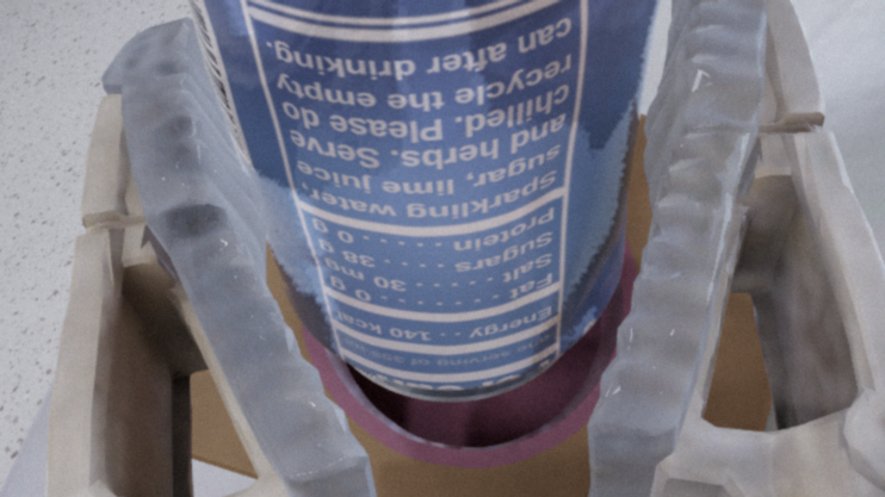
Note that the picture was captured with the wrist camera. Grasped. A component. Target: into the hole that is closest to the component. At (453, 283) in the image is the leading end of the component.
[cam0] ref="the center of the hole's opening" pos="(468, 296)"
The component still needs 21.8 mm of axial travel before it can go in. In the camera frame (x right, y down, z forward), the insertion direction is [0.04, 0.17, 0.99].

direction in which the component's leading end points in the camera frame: [0.07, 0.59, 0.80]
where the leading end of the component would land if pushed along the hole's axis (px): (455, 297)
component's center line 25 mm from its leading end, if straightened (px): (451, 263)
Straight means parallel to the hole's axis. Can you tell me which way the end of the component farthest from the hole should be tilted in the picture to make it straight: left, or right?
Right
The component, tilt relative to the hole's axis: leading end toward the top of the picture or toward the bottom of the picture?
down
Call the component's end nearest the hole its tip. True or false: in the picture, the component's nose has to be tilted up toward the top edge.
True
